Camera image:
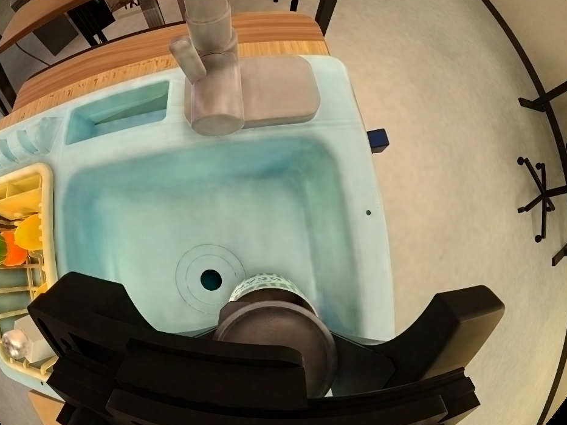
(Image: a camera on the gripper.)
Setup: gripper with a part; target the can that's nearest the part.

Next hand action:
Swing the part's tail end 24.5 degrees away from the camera, pivoting on its leading end. Shift the part 0.0013 m right and 0.0074 m towards the camera. Then guide it straight in.
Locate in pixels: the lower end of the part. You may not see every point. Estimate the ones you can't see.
(272, 360)
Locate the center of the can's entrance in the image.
(270, 334)
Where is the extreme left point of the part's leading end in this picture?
(219, 365)
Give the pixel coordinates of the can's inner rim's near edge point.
(263, 288)
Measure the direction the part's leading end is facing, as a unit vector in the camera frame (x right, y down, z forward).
[0.00, 0.56, 0.83]
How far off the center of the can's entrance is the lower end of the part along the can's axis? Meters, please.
0.0209 m
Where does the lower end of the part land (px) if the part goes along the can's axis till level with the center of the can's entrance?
(270, 344)
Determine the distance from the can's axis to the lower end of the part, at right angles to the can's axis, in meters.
0.0075
